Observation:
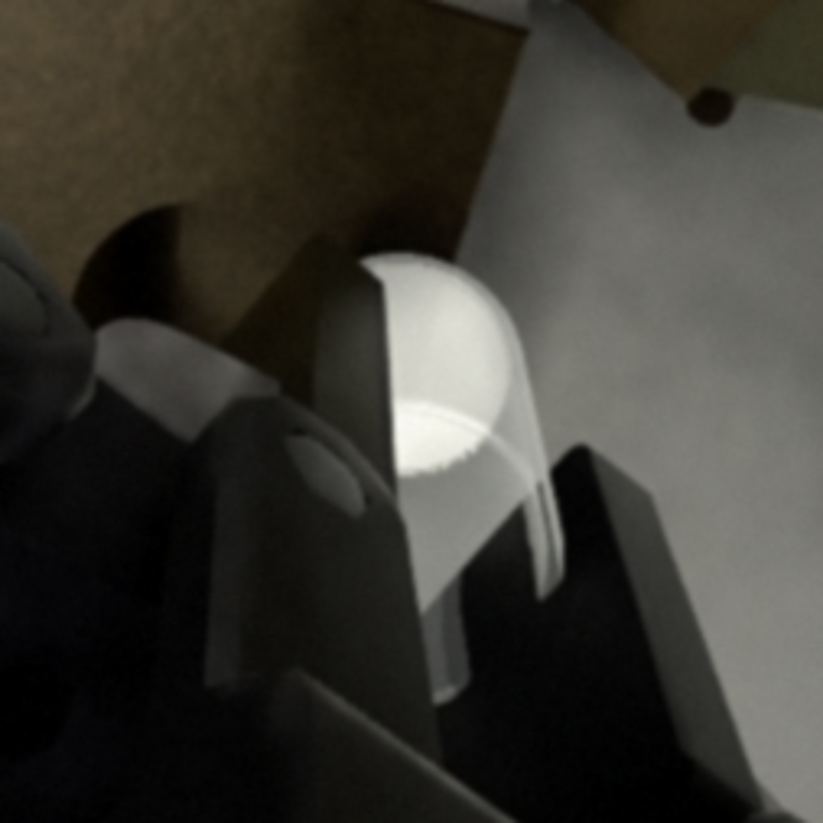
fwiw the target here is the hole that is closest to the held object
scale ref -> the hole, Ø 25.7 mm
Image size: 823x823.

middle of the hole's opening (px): (201, 334)
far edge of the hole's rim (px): (164, 458)
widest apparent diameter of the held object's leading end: 241 px
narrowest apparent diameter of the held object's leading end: 229 px
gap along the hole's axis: 1.7 mm
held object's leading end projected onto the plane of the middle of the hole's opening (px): (403, 359)
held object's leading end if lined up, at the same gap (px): (198, 342)
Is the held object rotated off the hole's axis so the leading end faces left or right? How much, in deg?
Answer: left, 3 deg
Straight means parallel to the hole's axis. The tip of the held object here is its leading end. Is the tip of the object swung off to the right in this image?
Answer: No.
